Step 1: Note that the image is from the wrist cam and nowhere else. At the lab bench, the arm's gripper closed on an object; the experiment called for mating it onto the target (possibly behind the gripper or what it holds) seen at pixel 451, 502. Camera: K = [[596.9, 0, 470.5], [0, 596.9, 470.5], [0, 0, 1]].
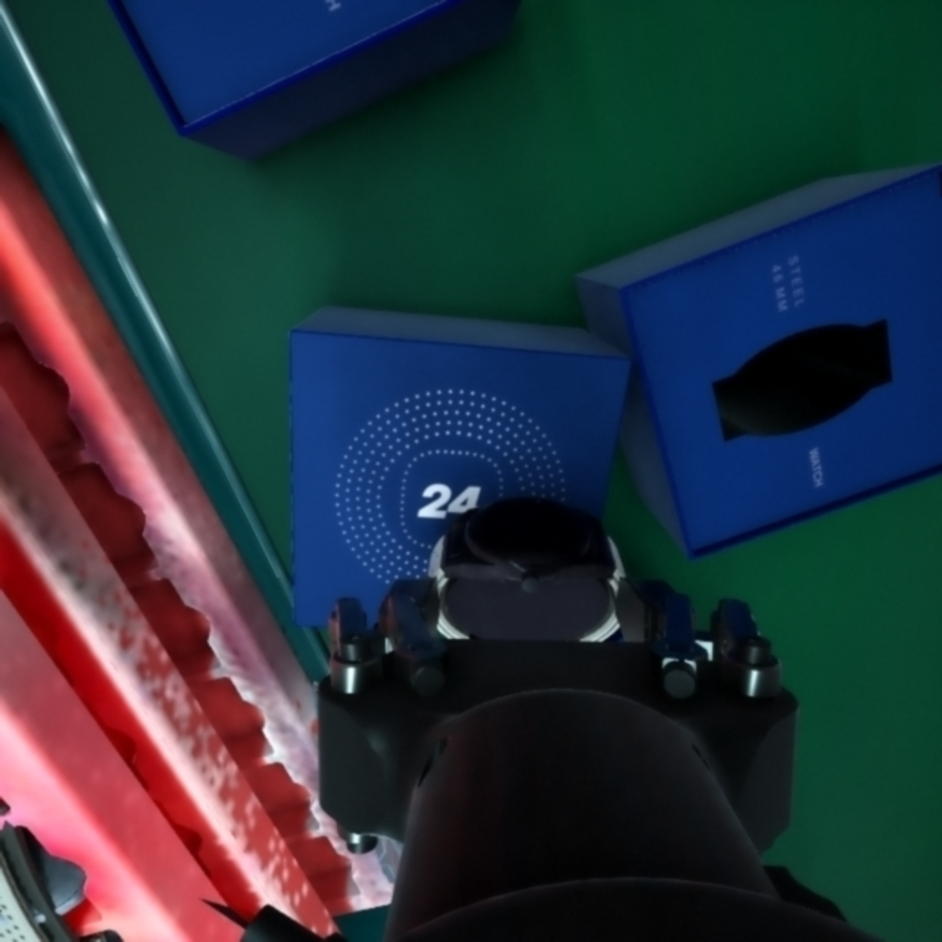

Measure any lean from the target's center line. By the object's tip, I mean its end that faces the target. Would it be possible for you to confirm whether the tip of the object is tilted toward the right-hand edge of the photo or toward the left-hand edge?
It is tilted toward the right-hand edge.

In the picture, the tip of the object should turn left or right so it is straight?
left

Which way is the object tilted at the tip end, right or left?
Right

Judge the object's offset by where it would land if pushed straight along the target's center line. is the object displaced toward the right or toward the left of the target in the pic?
toward the right

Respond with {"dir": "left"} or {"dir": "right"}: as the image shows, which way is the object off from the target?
{"dir": "right"}

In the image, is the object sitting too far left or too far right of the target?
Right

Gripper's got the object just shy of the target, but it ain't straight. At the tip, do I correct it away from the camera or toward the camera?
Away

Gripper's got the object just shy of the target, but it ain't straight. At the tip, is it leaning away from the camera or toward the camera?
Toward
